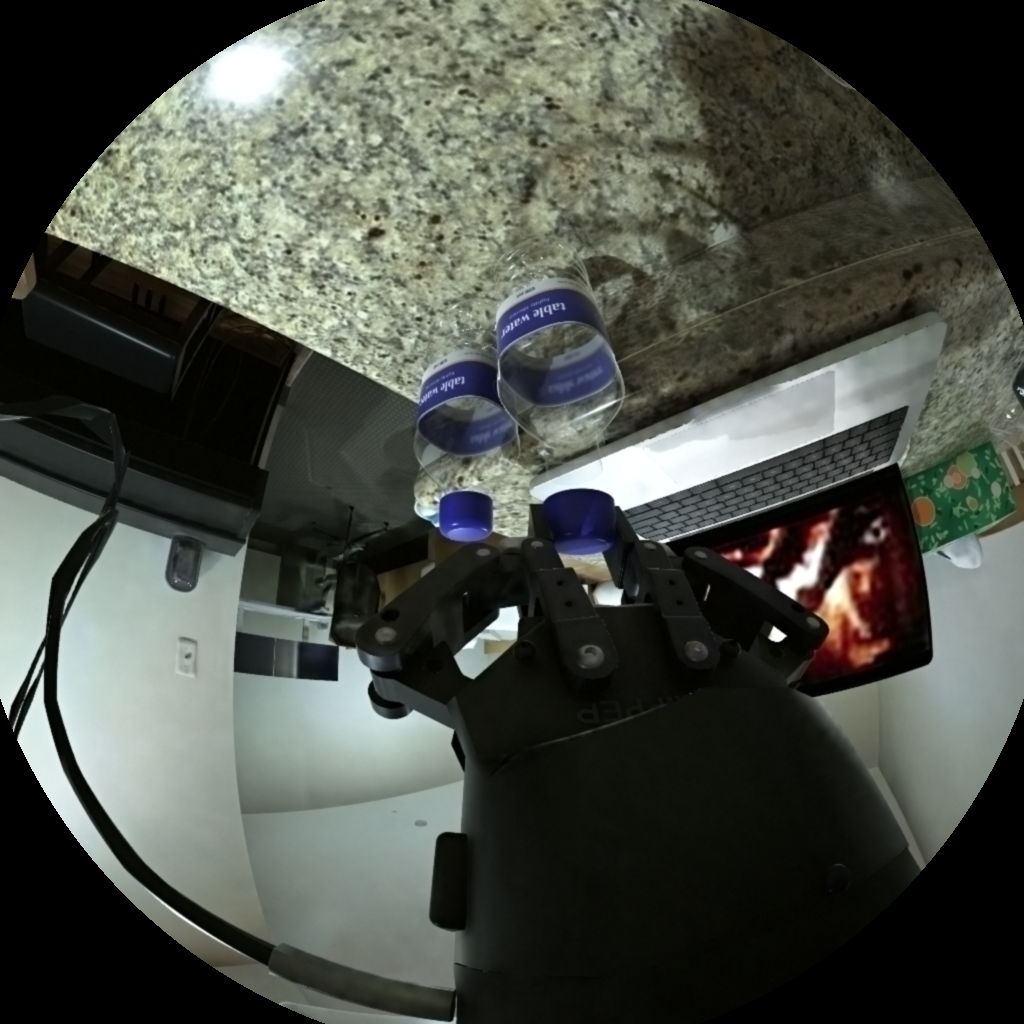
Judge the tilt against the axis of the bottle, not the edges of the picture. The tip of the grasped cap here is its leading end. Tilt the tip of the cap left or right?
Left
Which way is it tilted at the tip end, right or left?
right
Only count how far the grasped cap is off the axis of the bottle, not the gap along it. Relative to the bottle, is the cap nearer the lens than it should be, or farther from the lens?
Farther
